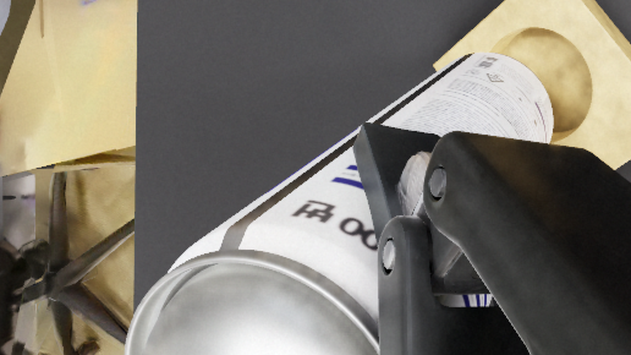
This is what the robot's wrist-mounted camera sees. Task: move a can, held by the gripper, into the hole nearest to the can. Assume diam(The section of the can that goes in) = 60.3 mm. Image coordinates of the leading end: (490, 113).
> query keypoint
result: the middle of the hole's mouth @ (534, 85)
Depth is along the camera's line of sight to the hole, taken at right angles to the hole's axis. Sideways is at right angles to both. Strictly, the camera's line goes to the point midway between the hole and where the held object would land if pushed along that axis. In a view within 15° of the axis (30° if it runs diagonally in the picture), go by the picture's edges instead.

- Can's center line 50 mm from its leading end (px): (459, 153)
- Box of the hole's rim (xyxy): [481, 27, 592, 143]
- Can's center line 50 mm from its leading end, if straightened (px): (437, 141)
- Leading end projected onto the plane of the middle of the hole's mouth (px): (521, 97)
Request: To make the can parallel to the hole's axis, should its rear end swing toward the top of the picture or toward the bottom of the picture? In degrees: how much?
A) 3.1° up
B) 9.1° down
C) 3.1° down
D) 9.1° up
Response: D
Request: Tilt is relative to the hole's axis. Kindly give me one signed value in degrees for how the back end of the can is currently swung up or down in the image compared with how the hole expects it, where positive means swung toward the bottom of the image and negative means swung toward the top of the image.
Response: +9.1°
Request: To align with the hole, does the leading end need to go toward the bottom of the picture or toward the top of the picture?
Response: Up
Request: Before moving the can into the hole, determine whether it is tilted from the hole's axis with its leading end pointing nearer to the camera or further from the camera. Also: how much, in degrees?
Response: Further, 6.8°
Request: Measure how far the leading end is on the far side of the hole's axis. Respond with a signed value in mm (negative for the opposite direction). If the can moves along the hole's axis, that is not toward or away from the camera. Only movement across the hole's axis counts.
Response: +9.9
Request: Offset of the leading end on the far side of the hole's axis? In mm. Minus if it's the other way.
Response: +9.9
